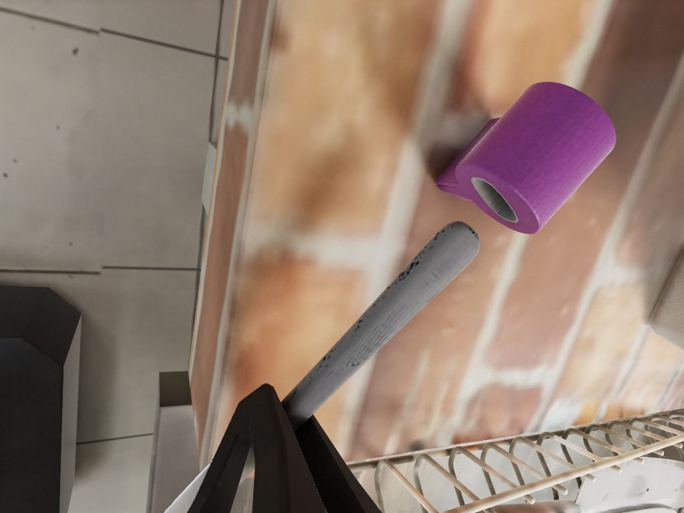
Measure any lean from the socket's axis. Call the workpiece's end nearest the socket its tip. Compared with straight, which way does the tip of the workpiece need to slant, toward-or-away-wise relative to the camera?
Away from the camera

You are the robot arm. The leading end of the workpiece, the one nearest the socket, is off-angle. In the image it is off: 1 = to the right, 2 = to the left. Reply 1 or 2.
1

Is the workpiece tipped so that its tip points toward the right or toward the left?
Its tip points toward the right.

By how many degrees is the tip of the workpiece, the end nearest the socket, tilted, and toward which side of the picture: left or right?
2° to the right

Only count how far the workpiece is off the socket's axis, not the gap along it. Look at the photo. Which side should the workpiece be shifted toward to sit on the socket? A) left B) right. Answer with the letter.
A

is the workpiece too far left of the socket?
no

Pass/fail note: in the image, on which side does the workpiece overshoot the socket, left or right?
Right
